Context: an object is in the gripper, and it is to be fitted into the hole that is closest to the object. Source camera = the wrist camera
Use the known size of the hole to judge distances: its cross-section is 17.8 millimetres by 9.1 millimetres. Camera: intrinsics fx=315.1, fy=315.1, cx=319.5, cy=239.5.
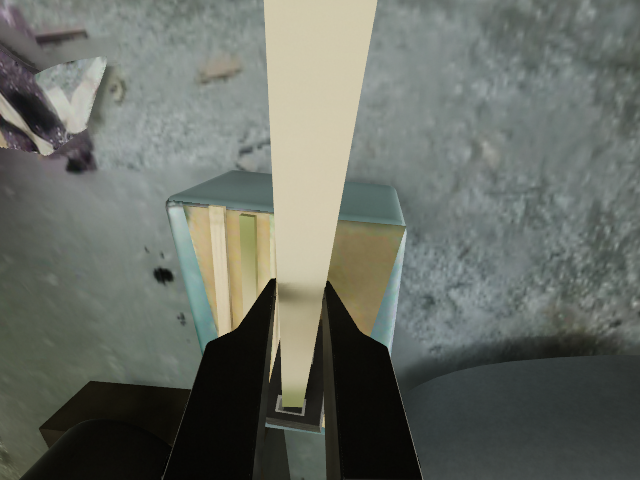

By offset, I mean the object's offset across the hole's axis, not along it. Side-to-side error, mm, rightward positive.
2.0 mm
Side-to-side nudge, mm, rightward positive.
-2.0 mm
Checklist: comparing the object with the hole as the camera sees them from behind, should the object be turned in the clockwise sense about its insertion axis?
Yes
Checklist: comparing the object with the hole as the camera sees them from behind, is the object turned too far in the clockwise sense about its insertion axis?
No
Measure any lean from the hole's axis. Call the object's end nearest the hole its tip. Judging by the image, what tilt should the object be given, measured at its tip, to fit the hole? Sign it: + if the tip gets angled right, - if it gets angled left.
7°
